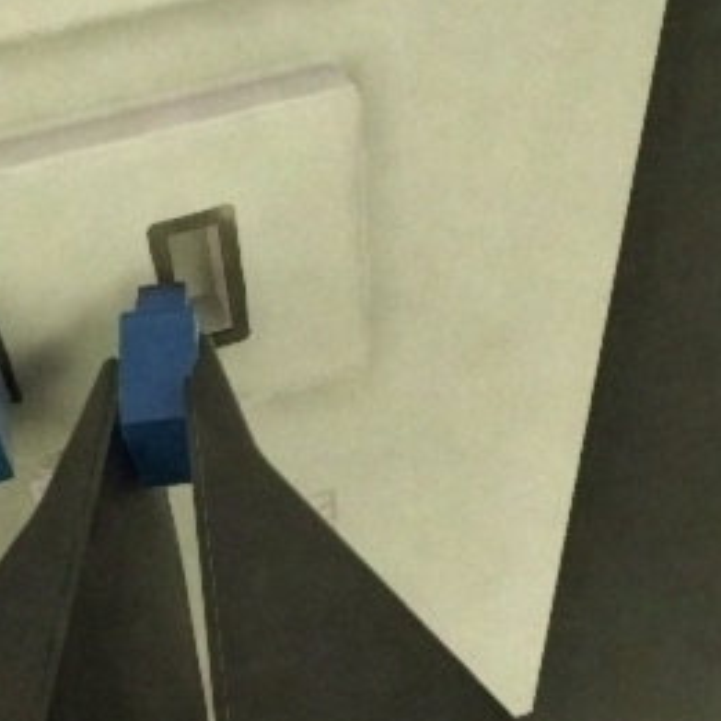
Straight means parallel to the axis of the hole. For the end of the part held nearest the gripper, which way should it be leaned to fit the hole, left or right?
right
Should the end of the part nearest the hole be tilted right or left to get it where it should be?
left
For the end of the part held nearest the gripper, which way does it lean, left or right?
left
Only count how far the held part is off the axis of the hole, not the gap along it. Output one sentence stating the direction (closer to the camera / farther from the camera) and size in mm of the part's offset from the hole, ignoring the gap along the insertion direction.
The part is 3.1 mm farther from the camera.
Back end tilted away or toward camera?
toward
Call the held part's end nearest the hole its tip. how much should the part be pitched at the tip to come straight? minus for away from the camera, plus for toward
+12.0°
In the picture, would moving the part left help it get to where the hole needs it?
No
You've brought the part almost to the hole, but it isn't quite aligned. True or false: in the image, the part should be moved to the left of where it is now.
False
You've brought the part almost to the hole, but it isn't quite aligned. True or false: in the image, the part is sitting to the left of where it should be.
True
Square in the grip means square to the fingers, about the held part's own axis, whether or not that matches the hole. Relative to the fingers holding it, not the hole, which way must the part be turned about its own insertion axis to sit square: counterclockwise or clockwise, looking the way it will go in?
Counterclockwise
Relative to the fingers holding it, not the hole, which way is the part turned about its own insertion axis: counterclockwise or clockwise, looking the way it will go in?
Clockwise
